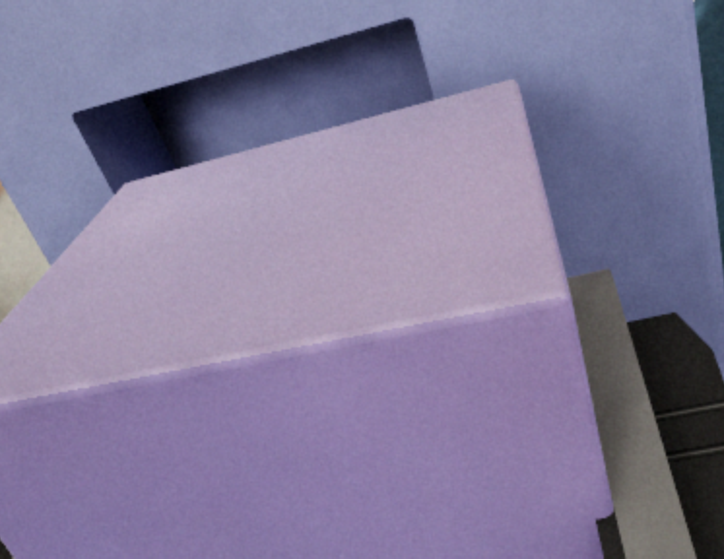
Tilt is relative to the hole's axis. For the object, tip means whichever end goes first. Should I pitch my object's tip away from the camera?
No.

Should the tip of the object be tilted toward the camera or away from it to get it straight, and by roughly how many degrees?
Toward the camera, 3°

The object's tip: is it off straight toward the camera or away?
Away, by 3°.

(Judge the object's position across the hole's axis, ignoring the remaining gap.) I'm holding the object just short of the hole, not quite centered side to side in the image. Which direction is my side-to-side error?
Rightward.

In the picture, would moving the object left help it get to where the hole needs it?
Yes

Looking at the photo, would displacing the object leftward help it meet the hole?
Yes
